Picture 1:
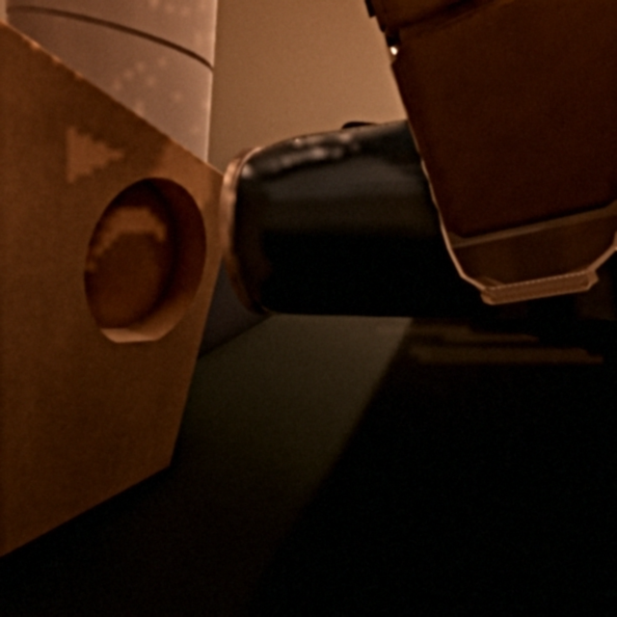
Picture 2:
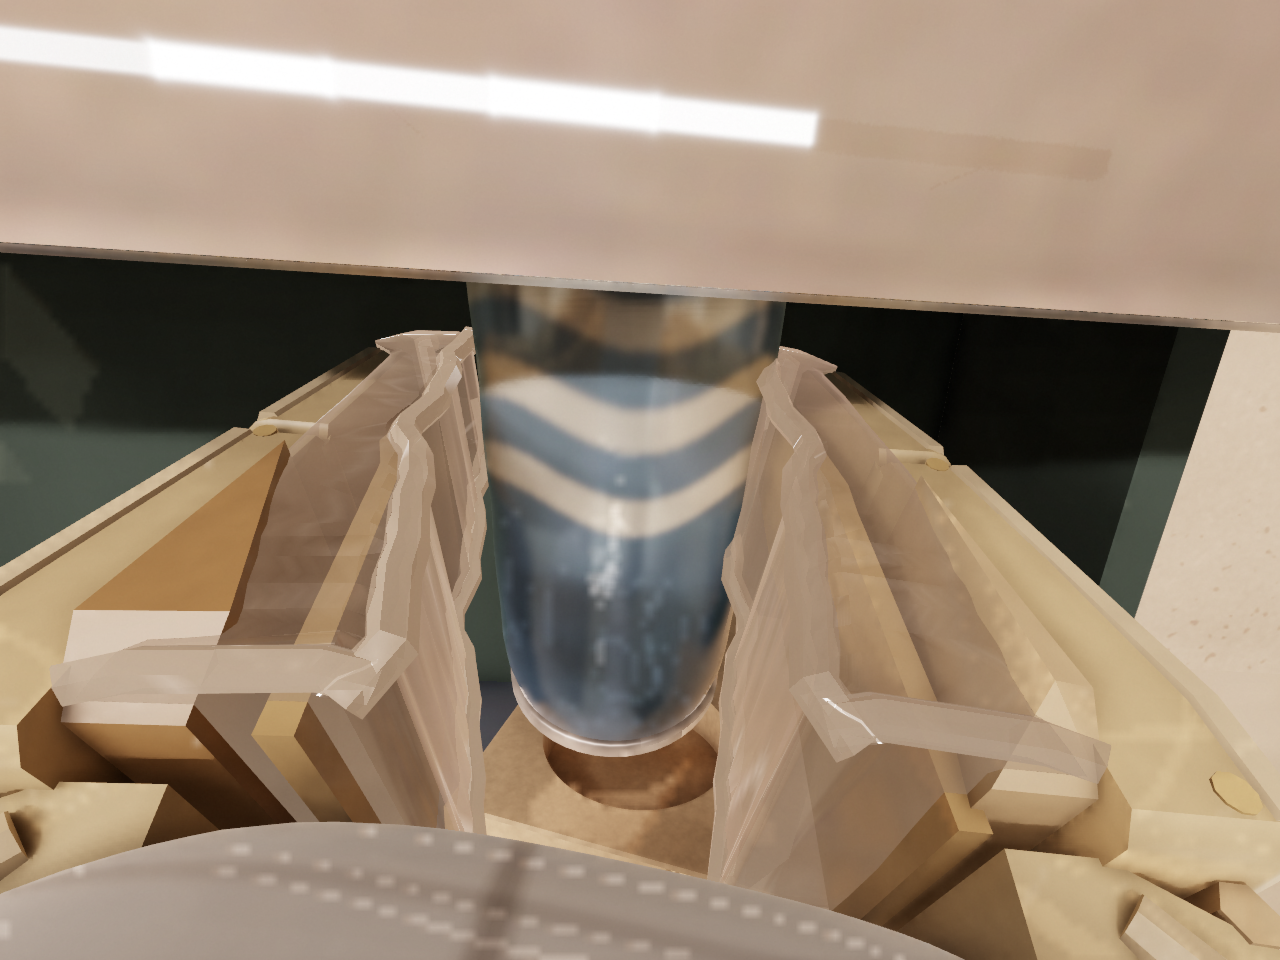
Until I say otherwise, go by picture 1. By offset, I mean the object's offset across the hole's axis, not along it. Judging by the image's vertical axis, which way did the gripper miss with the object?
Up
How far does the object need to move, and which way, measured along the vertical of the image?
17.6 mm toward the bottom
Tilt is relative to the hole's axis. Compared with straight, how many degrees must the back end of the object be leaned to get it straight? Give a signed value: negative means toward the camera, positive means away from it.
+3°
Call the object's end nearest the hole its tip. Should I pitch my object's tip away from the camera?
No.
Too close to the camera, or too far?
Too far.
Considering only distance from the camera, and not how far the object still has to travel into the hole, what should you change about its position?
Move it closer to the camera
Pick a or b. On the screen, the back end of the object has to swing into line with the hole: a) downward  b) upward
a
